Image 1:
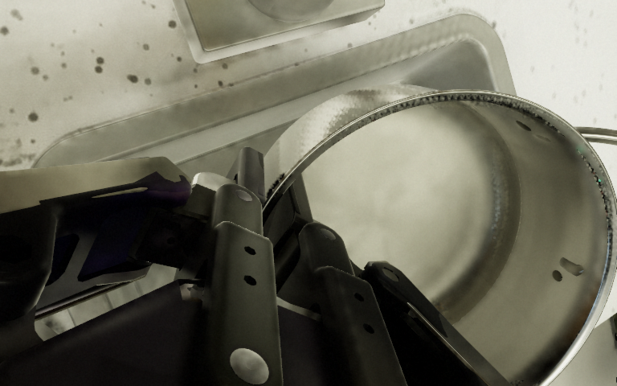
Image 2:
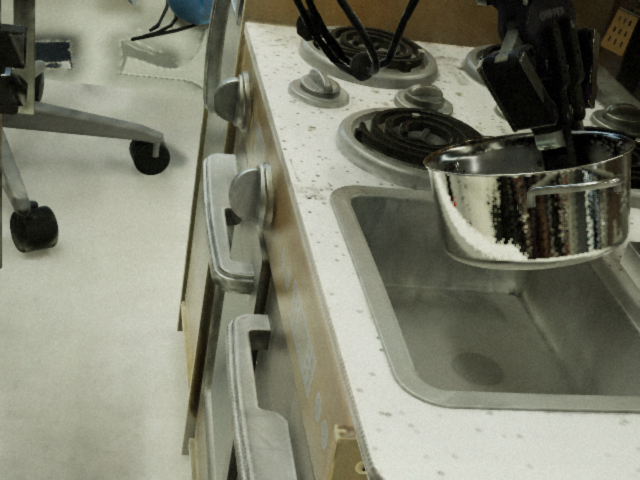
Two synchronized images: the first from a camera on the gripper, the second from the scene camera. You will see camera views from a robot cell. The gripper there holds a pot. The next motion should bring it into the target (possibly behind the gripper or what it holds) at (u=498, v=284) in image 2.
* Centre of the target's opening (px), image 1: (357, 246)
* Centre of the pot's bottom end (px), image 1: (375, 218)
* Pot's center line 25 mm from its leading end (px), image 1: (396, 244)
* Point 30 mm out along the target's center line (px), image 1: (390, 255)
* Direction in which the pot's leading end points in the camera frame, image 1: [-0.19, -0.34, 0.92]
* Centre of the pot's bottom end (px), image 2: (534, 247)
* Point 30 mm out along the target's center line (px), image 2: (509, 244)
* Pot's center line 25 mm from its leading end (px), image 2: (531, 209)
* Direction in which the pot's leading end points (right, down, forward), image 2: [0.12, 0.96, 0.25]
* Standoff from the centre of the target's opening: 28.8 mm
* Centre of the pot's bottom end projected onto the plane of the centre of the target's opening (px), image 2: (522, 285)
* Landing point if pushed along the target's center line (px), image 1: (345, 214)
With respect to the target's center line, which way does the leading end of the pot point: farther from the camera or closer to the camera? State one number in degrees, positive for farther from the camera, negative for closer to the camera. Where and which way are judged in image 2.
-9
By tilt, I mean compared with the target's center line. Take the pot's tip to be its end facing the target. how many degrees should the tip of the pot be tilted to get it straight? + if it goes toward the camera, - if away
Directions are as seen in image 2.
-9°
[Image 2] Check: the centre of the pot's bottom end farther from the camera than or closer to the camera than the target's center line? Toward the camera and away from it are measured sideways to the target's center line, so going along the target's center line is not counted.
Farther
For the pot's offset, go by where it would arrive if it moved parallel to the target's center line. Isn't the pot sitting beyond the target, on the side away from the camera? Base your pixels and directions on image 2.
Yes
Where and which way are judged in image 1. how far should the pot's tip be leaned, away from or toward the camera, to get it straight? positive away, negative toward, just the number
-7°
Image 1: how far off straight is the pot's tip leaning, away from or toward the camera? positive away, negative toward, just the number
+7°
